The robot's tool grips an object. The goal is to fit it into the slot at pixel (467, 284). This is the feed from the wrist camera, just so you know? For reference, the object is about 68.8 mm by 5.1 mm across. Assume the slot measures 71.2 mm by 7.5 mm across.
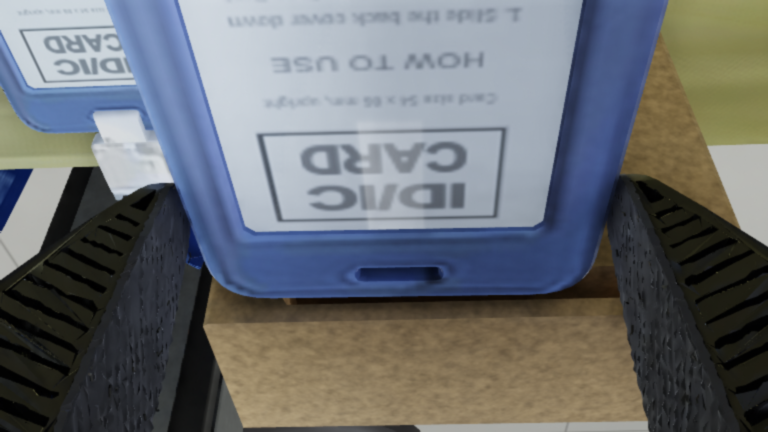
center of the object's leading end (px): [400, 287]
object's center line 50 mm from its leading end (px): [389, 81]
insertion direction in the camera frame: [0.04, 0.66, 0.75]
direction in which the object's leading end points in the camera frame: [0.05, 0.64, 0.77]
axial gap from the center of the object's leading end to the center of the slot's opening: 3.3 mm
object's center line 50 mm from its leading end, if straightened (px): [390, 74]
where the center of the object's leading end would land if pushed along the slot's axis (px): [400, 298]
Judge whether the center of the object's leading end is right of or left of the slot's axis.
left
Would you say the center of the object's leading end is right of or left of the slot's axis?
left
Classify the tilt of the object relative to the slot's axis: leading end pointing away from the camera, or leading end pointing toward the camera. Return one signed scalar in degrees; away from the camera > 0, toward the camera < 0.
2
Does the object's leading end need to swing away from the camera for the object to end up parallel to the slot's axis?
no
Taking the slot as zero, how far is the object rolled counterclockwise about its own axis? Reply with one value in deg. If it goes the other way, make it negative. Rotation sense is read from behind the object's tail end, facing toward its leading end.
-1
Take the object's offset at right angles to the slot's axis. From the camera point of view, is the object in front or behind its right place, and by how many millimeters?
In front, 3.4 mm
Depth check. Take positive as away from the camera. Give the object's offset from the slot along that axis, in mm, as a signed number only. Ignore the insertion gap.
-3.4
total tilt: 2°
